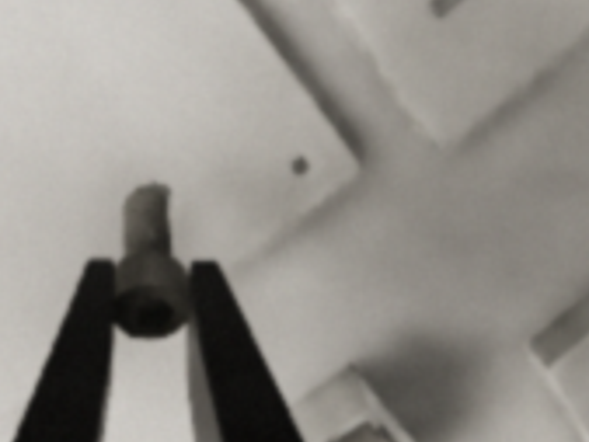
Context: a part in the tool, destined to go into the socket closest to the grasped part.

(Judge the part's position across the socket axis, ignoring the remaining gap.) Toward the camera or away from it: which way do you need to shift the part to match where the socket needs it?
Away
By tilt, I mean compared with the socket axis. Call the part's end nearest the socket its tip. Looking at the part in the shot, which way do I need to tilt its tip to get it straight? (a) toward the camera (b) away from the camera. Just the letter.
b
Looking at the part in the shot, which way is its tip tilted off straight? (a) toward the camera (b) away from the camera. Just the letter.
a
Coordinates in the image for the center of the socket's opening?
(152, 202)
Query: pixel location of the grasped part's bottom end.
(145, 205)
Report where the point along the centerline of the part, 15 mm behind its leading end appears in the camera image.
(148, 258)
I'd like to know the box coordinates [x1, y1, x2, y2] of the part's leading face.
[123, 187, 167, 222]
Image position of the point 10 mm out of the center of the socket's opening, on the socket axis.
(154, 220)
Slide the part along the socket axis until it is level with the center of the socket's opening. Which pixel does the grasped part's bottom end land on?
(142, 170)
